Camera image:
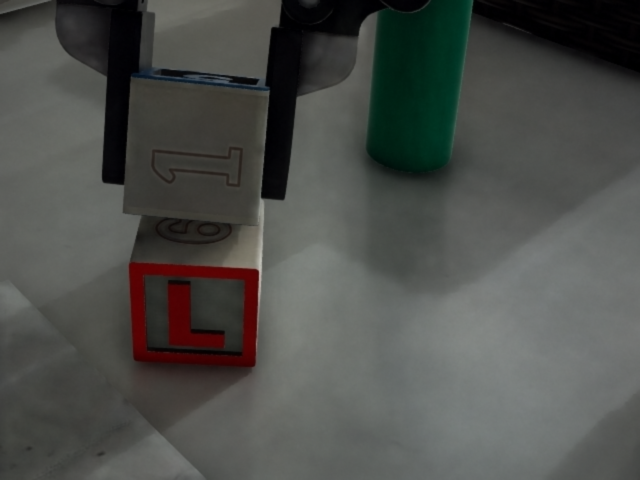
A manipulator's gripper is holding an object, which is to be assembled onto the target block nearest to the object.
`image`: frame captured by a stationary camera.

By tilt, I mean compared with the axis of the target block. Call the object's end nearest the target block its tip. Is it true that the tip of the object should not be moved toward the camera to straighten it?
Yes
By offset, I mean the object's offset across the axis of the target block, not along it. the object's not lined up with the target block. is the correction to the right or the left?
to the right
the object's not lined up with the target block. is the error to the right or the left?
to the left
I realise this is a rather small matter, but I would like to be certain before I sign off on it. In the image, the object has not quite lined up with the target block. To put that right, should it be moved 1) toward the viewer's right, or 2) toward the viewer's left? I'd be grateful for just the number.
1
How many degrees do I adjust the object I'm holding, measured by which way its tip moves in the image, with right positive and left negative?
4°
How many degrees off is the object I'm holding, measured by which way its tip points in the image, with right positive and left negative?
-4°
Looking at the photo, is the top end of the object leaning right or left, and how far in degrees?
Right, 4°
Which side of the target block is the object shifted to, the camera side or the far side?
The camera side, 3.3 mm.
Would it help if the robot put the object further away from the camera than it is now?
Yes
